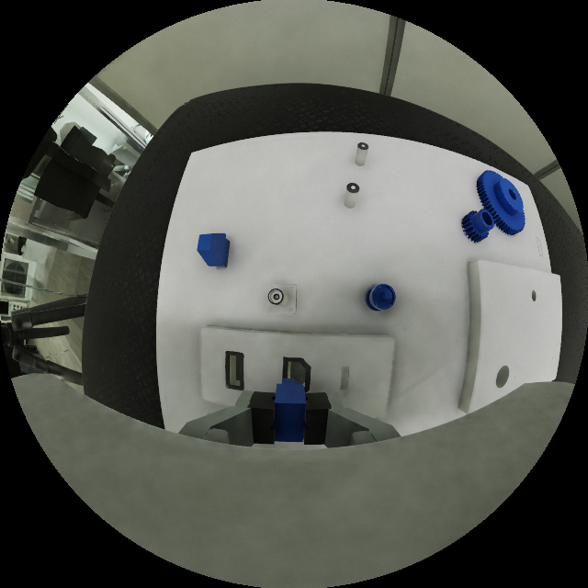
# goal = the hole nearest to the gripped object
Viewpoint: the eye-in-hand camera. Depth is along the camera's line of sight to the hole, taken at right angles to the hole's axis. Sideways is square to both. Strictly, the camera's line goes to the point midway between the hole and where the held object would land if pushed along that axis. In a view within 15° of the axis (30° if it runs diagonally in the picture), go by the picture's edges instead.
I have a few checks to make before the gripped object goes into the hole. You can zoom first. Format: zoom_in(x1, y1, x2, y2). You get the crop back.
zoom_in(230, 320, 340, 430)
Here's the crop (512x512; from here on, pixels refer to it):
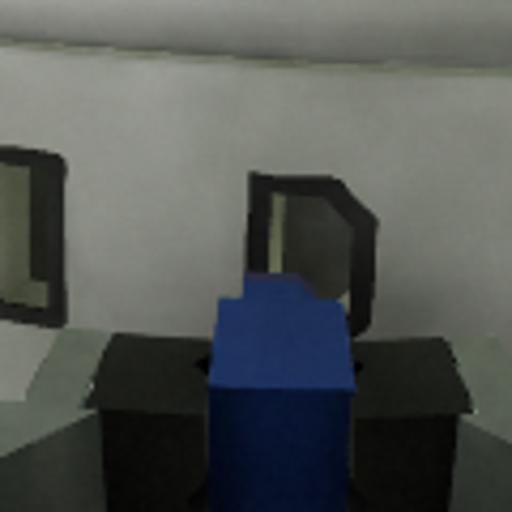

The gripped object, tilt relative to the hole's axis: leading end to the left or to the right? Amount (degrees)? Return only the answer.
Left, 11 deg

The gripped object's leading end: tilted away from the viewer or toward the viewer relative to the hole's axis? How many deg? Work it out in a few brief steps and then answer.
Leading end at (277, 337)
20 mm back along its center line: (277, 445)
If it were straight, that would be at (242, 415)
The difference has a component of 16.6 px away from the viewer
At about 9.27 px/mm, that's 16.6 / 9.27 = 1.8 mm
Its back end leans asin(1.8 / 20) = 5° that way, so its leading end points toward the viewer
Final answer: Toward, 5 deg

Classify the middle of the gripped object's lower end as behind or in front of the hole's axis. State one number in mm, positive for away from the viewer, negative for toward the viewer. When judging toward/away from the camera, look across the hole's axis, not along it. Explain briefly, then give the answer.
Leading end at (277, 337), hole at (309, 269)
Gap along the axis ≈ 12.1 mm
Pushed straight in, it lands at (293, 302)
Its miss has a component of 36.3 px away from the viewer
Scale that way ≈ 7.6 px/mm
Offset = 36.3 / 7.6 = 4.8 mm
Final answer: 4.8
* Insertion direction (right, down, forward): [0.14, 0.10, 0.99]
